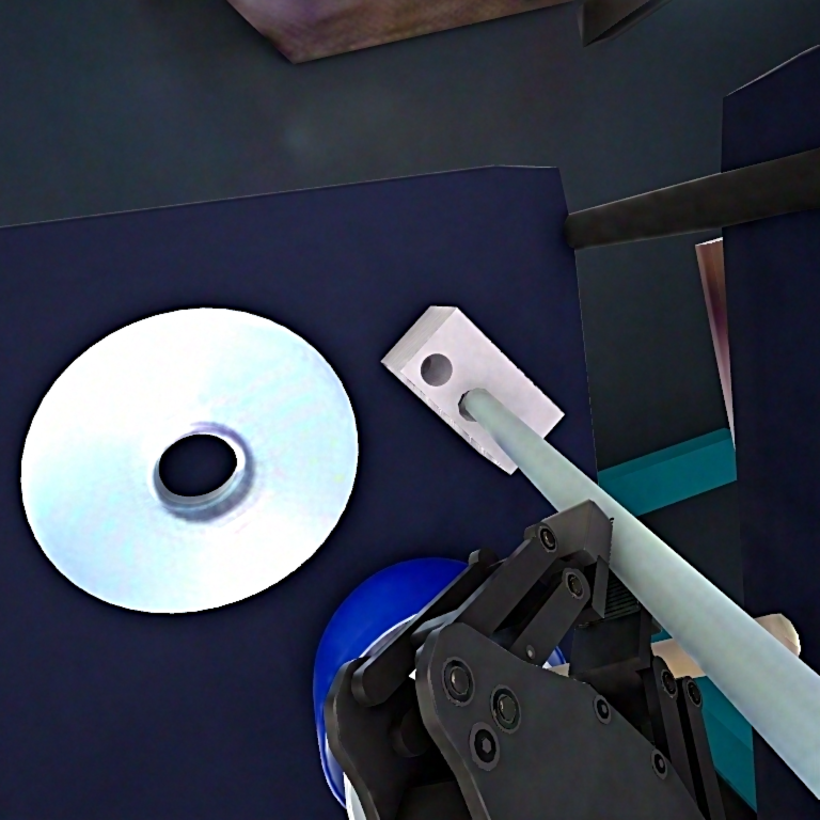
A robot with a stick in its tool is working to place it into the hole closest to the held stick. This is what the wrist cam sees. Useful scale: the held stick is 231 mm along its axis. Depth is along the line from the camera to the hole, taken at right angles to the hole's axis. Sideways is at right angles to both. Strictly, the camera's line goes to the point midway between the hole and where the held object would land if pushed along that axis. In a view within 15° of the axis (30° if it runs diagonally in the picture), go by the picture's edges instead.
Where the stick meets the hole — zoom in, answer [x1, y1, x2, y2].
[450, 350, 560, 460]
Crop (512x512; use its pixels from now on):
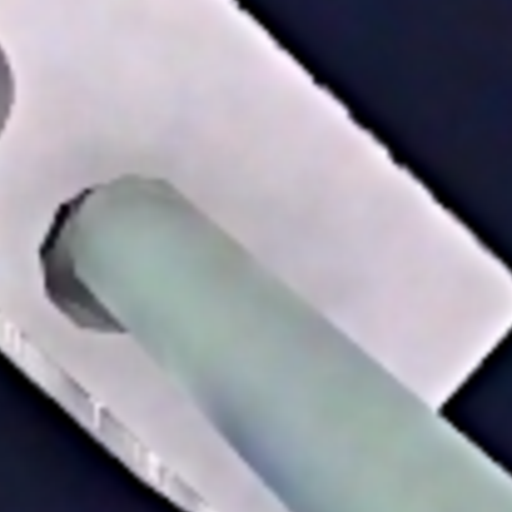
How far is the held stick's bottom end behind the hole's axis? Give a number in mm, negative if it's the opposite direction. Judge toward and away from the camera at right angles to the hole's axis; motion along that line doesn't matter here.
-1.4
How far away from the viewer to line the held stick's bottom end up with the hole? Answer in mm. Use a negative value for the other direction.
1.4
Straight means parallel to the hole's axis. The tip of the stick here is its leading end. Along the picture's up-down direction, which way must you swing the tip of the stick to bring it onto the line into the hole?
Downward
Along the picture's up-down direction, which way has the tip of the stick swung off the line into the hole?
Upward
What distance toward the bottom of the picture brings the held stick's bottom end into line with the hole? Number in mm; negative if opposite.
2.3
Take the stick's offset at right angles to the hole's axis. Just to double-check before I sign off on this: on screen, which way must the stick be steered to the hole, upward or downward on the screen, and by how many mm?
Downward, 2.3 mm
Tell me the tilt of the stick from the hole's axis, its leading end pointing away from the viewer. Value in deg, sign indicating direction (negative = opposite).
2
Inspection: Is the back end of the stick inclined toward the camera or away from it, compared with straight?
The back end is inclined 2° toward the camera.
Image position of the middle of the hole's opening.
[114, 257]
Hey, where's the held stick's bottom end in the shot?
[133, 239]
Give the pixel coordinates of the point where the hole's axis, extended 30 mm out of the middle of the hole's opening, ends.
[216, 308]
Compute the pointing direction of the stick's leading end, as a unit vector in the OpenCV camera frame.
[-0.13, -0.23, 0.96]
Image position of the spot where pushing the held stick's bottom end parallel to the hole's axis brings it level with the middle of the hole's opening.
[112, 229]
